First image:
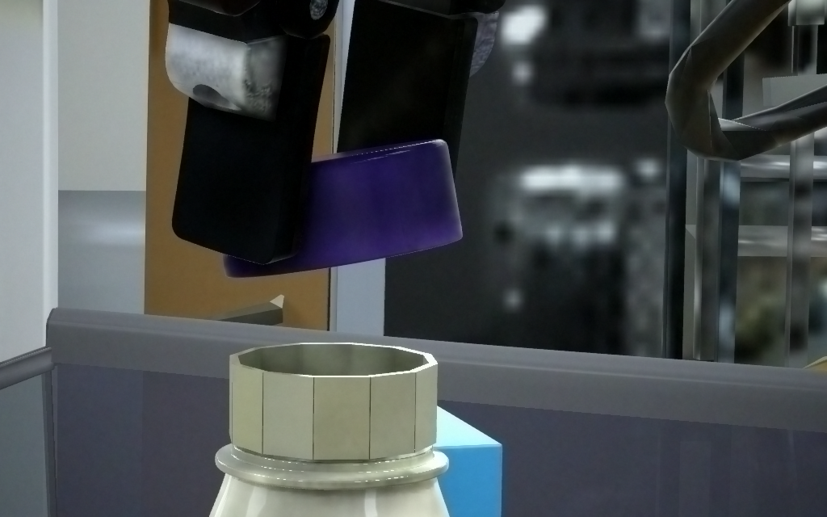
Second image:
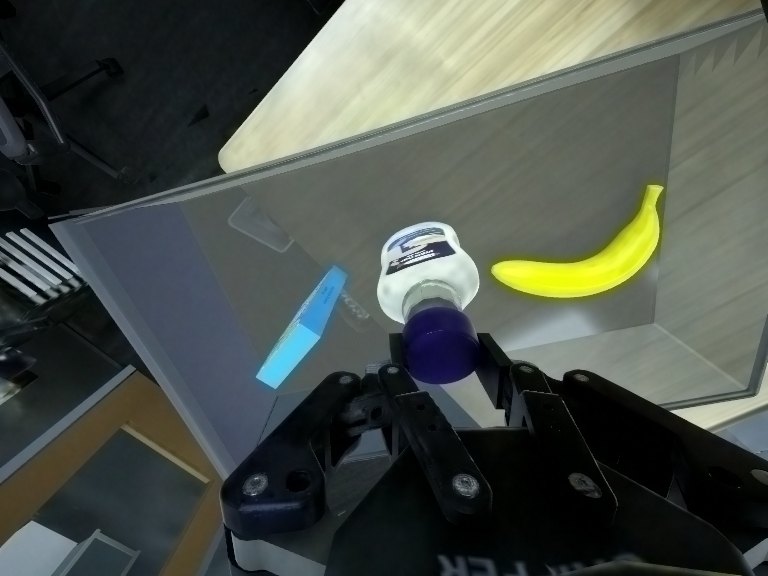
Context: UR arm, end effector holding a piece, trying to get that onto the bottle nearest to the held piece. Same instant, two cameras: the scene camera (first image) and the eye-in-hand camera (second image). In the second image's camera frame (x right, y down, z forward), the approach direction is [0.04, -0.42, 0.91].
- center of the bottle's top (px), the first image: [332, 358]
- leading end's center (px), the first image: [345, 258]
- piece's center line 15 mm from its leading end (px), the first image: [330, 172]
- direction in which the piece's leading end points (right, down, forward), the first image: [0.17, 0.98, 0.06]
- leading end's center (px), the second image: [436, 335]
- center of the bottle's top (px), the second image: [434, 321]
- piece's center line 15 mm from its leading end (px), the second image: [441, 356]
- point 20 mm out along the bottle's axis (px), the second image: [438, 340]
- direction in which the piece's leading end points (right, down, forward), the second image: [-0.01, -0.58, 0.81]
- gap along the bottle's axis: 18 mm
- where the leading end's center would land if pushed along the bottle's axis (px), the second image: [433, 319]
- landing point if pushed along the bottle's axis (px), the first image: [343, 359]

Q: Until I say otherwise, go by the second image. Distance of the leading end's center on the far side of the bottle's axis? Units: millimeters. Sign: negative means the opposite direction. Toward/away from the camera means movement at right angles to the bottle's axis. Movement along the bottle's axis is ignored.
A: -2

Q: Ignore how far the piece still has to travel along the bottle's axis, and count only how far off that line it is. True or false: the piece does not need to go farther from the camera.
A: False

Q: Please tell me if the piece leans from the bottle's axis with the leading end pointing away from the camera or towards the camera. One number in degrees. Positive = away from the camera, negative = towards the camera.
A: -11

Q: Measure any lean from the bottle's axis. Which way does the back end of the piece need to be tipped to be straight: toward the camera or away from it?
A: The back end needs to be tipped toward the camera.
